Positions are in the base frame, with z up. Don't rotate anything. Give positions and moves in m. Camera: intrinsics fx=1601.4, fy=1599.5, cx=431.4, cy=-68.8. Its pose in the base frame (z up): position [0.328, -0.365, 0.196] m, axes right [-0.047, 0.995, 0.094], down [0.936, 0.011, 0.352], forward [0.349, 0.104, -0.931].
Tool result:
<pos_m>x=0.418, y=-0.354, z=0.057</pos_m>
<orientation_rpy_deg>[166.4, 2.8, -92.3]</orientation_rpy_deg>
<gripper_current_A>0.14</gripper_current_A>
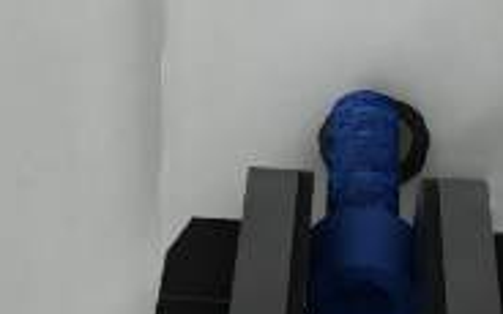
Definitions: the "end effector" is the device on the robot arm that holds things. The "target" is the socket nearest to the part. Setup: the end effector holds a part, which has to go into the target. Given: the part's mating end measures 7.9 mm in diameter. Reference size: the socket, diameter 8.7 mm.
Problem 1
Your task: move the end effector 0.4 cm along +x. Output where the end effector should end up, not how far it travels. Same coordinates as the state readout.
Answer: x=0.422, y=-0.354, z=0.057
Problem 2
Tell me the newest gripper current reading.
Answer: 0.14 A
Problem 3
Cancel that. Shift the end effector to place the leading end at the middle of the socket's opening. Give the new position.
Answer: x=0.422, y=-0.353, z=0.056
